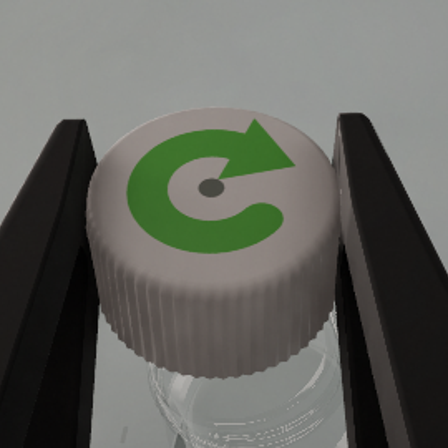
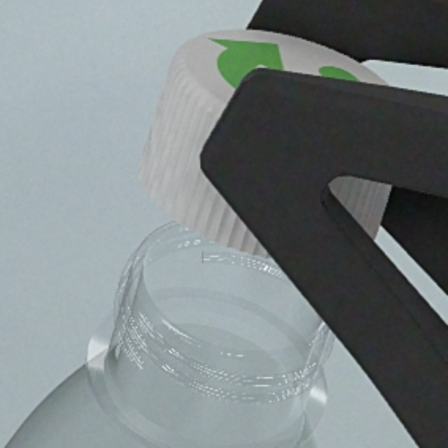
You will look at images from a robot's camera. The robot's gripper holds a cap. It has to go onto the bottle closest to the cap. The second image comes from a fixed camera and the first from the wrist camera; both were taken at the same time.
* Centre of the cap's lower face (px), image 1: (215, 276)
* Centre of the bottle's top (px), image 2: (235, 283)
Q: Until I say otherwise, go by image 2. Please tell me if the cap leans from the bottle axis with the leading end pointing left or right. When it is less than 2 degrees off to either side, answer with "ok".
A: ok
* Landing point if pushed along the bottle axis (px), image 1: (242, 337)
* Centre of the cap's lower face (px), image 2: (258, 198)
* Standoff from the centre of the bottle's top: 14 mm
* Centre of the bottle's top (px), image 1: (238, 340)
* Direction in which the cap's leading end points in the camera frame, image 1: [0.08, 0.69, 0.72]
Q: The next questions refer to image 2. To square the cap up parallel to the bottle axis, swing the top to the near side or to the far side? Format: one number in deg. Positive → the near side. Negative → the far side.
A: +14
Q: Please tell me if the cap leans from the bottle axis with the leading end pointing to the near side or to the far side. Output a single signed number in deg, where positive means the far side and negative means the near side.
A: -14
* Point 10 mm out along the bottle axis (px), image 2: (253, 226)
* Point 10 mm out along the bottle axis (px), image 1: (219, 298)
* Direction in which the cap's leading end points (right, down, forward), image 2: [-0.29, 0.89, 0.35]
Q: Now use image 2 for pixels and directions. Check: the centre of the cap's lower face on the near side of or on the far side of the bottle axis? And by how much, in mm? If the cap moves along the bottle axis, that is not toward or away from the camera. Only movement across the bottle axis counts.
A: Far side, 1 mm
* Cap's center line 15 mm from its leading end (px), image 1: (212, 198)
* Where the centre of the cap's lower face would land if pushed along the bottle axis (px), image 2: (233, 279)
